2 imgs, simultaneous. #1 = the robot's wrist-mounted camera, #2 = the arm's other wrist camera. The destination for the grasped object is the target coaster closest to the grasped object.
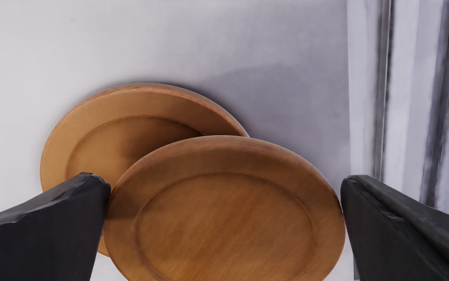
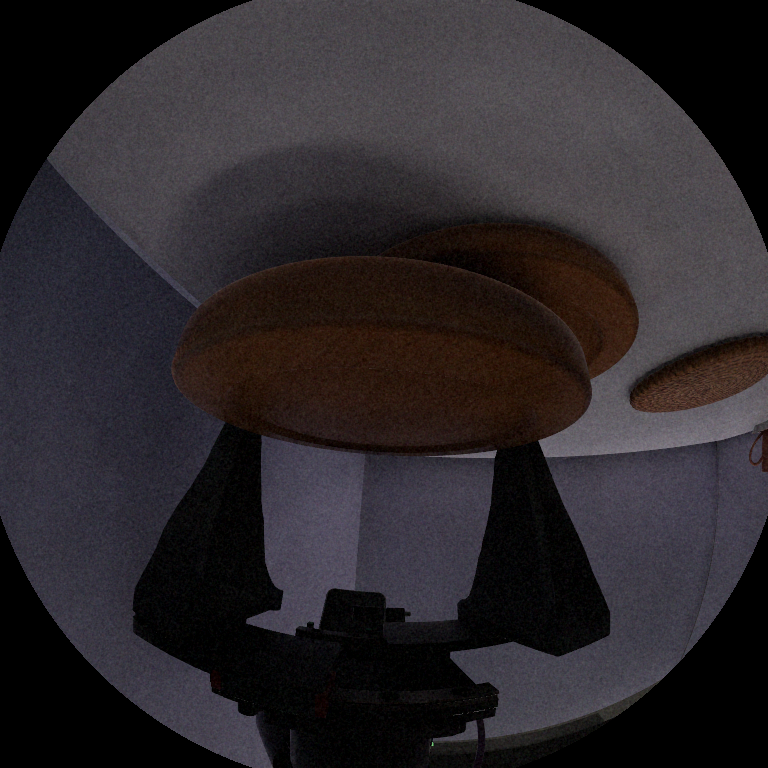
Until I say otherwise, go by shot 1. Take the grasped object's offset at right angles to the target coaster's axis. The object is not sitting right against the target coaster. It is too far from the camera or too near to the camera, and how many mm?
Too far from the camera, by 3.5 mm.

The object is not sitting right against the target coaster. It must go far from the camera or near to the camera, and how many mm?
Near to the camera, by 3.5 mm.

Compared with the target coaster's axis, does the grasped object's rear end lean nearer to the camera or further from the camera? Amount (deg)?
Further, 3.5°

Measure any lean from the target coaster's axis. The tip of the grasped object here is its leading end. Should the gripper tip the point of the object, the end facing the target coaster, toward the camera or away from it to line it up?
Away from it

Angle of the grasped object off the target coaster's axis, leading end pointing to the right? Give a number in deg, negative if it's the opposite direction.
0.8

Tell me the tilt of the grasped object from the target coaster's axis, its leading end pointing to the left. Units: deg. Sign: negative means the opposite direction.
-0.8
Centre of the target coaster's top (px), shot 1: x=152, y=191
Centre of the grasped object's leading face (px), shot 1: x=224, y=230
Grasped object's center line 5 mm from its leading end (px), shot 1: x=224, y=239
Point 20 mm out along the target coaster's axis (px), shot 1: x=145, y=224
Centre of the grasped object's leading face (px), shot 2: x=381, y=400
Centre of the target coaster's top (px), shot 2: x=485, y=362
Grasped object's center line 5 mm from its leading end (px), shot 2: x=380, y=421
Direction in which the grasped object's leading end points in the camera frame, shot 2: [0.06, -0.93, 0.37]
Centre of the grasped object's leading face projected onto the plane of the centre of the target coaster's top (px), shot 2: x=386, y=341
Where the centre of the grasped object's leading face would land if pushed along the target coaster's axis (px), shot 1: x=223, y=203

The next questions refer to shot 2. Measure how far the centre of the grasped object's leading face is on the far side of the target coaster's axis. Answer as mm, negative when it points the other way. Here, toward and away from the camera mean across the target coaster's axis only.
-13.0

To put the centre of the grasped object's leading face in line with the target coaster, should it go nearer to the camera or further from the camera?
Further
